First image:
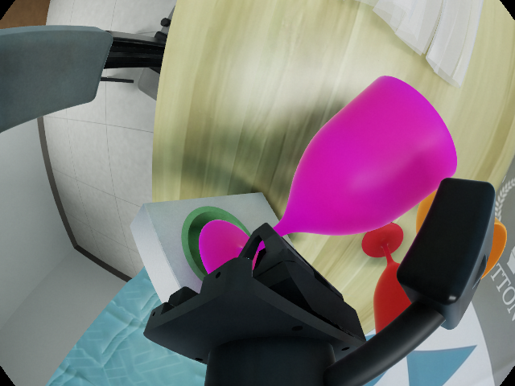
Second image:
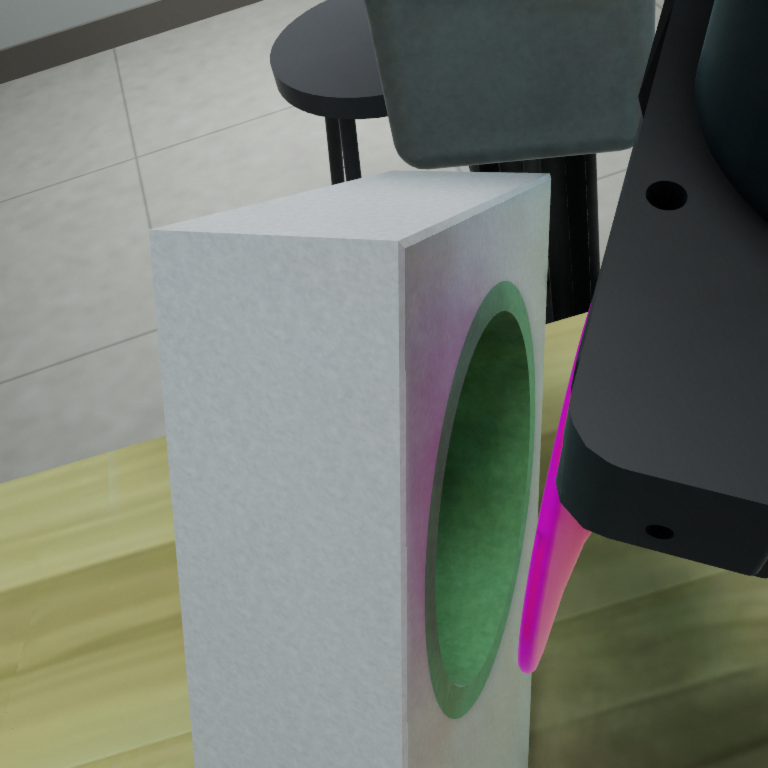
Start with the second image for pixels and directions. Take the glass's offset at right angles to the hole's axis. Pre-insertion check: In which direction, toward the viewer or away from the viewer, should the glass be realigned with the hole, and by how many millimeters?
Away from the viewer, 19 mm
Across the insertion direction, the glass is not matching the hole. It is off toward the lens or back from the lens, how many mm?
Toward the lens, 19 mm.
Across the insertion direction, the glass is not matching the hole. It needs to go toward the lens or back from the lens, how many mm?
Back from the lens, 19 mm.
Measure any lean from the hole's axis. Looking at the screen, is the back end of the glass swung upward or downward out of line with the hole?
downward
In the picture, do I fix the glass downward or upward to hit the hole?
Fix it downward in the picture.
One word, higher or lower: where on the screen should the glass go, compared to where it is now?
lower
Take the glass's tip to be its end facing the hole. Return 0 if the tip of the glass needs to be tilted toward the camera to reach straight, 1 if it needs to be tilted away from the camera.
1
